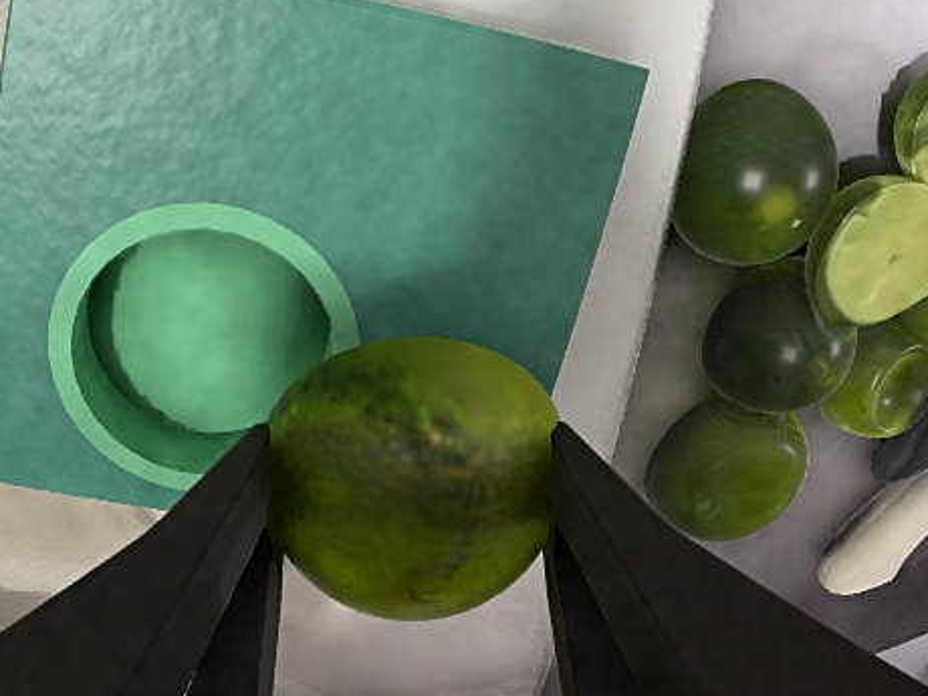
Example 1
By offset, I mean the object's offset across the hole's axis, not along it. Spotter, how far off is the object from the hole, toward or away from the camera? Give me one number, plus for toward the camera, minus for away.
-5.9 mm

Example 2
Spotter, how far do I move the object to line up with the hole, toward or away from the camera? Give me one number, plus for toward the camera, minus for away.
+5.9 mm

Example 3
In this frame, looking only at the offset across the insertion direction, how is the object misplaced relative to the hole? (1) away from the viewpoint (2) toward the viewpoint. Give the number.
1

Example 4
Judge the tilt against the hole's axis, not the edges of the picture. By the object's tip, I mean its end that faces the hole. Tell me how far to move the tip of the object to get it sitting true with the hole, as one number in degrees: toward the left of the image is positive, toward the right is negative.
7°

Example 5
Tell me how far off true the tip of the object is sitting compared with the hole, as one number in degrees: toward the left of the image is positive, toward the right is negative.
-7°

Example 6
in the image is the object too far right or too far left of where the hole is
too far right

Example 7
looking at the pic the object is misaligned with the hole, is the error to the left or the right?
to the right

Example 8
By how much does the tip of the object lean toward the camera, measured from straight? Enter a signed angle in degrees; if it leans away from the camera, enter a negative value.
6°
